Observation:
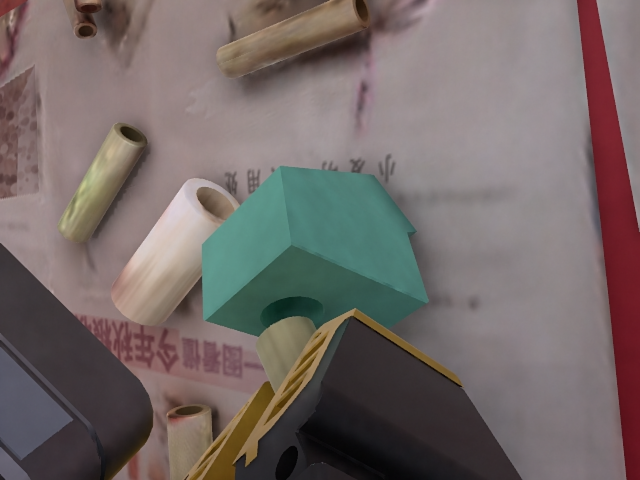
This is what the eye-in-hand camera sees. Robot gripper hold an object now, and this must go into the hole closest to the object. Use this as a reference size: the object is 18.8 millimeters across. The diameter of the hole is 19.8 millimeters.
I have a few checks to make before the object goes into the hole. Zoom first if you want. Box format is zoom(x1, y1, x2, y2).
zoom(220, 210, 370, 360)
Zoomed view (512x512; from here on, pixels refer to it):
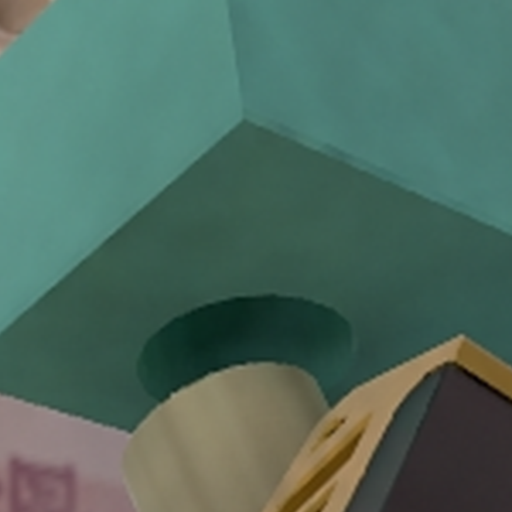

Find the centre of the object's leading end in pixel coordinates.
[220, 429]

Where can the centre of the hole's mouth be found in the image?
[248, 359]

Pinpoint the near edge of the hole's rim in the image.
[240, 296]

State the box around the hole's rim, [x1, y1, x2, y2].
[137, 295, 356, 417]

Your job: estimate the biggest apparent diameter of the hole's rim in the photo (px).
220

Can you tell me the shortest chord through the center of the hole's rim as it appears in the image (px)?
119

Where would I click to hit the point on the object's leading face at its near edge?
[211, 369]

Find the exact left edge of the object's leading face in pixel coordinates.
[118, 469]

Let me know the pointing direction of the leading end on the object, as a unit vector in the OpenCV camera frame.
[-0.41, -0.68, 0.60]

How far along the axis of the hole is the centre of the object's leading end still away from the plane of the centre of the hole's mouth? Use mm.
6.4 mm

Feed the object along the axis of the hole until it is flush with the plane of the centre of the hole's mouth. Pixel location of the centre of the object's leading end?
[212, 367]

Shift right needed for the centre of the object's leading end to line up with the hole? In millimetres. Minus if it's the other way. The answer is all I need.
3.2

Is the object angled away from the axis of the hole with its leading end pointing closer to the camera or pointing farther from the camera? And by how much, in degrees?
1.0 degrees farther

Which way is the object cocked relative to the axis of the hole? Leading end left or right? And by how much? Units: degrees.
15.9 degrees left

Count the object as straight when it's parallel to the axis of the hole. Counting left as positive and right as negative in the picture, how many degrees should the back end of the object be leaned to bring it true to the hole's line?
15.9°

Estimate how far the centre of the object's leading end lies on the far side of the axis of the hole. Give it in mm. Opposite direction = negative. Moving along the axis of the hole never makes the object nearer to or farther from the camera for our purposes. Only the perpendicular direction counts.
0.6
